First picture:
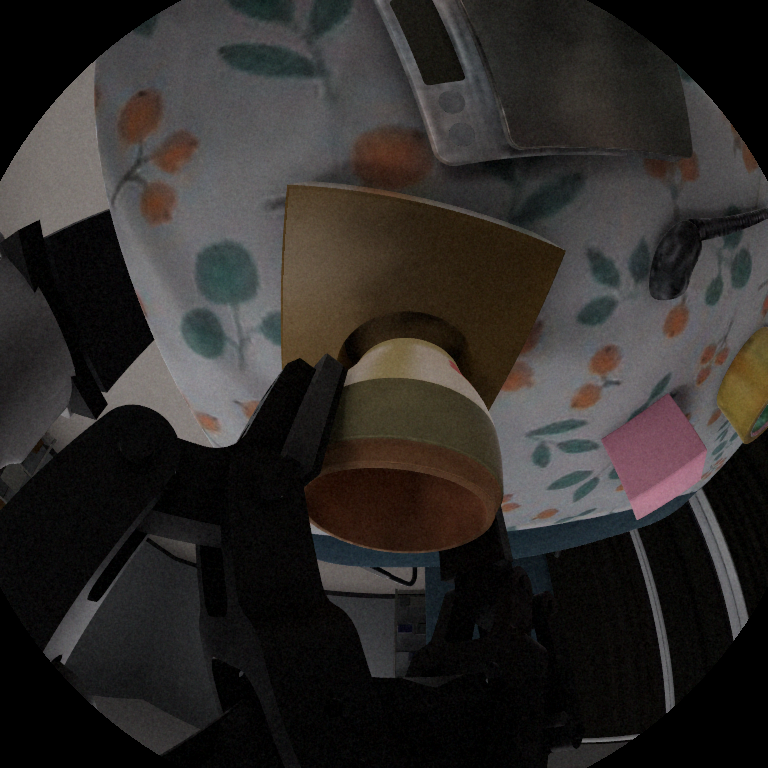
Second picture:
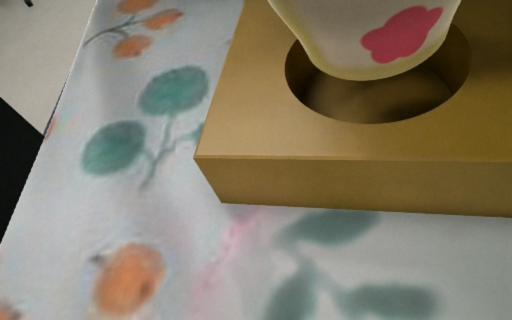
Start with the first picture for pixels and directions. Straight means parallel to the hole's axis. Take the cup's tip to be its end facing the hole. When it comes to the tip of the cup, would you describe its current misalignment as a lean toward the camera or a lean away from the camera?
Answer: Away
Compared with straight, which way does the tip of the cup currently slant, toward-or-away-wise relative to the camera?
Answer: Away from the camera
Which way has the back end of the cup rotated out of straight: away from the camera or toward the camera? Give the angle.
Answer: Toward the camera, 2°
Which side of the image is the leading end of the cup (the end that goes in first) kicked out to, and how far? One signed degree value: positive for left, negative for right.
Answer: -5°
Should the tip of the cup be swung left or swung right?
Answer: It should be swung left.
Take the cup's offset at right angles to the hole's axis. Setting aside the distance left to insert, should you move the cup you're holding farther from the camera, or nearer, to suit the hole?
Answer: Farther
